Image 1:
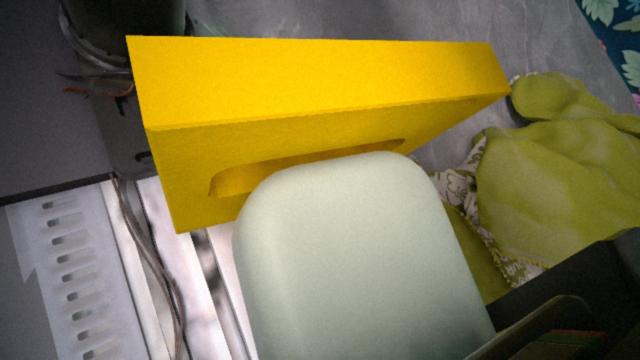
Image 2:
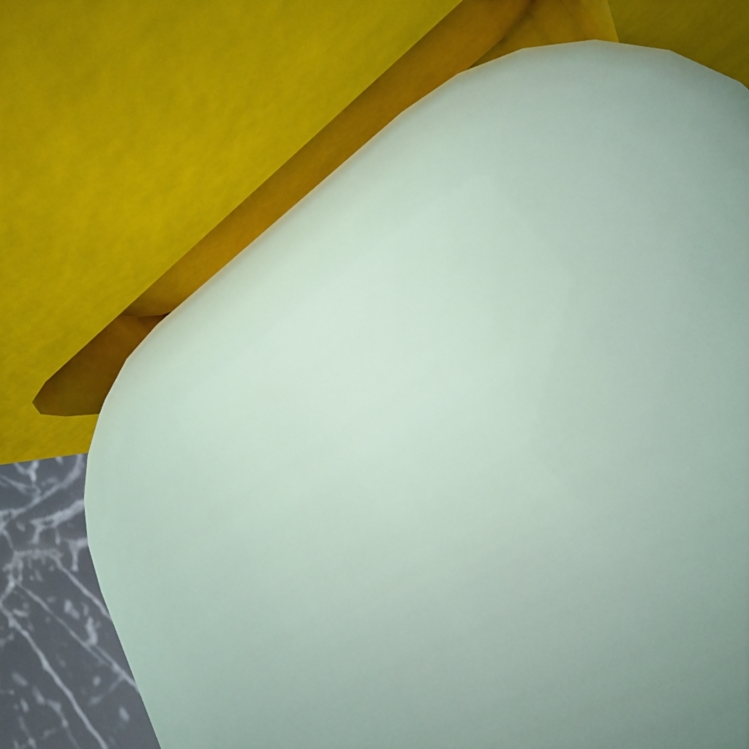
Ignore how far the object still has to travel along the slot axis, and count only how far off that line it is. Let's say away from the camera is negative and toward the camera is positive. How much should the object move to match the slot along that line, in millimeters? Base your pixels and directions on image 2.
-4 mm
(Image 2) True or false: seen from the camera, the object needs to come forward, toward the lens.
False
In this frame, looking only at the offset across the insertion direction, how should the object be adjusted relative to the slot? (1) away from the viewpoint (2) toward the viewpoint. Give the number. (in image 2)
1
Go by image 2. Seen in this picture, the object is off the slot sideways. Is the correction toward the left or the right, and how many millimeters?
Toward the left, 2 mm
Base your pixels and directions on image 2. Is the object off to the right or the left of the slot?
It's off to the right.
